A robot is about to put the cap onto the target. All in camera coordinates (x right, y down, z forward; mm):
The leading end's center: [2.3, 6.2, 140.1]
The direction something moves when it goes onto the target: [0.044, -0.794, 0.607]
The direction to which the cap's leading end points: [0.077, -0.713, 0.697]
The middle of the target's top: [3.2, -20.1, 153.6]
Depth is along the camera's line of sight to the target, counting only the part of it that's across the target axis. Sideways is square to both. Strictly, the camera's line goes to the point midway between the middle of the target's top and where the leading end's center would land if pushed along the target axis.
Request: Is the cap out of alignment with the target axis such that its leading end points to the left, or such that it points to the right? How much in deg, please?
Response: right, 2°

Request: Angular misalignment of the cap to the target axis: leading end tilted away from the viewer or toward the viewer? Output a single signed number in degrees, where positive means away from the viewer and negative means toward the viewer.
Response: 7

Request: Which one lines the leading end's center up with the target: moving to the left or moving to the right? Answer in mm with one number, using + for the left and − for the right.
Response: 0.4

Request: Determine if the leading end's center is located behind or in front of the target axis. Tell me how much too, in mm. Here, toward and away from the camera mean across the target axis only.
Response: behind, 5.3 mm
